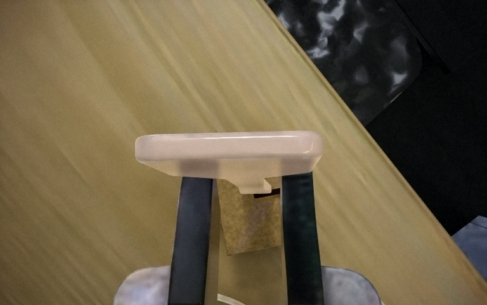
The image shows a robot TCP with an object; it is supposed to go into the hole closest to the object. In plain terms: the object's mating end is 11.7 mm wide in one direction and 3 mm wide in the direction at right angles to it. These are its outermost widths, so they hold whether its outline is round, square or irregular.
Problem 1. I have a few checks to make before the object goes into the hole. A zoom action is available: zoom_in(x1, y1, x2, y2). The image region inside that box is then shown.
zoom_in(210, 140, 310, 240)
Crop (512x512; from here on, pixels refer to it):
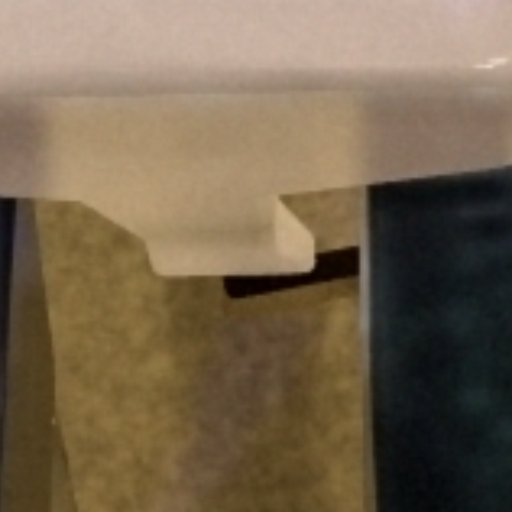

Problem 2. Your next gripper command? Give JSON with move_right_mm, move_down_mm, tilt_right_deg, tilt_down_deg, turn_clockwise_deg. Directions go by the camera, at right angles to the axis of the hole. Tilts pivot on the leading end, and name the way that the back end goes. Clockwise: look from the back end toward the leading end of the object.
{"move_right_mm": 5.1, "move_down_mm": 2.3, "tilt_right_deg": 1, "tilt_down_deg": 6, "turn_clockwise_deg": -10}

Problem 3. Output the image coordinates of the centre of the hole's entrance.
(301, 281)

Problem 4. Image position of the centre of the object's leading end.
(233, 254)

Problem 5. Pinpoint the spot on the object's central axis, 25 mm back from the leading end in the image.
(225, 241)

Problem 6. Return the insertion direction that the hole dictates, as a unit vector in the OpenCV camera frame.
[0.03, -0.01, 1.00]

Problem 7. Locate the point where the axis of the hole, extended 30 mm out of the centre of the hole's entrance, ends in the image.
(310, 320)

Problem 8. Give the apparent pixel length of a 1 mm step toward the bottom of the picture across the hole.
13.5

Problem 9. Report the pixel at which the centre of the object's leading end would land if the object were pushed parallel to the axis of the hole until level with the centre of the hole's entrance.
(233, 250)

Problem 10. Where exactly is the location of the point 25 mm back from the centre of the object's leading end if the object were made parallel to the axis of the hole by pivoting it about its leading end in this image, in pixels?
(231, 283)
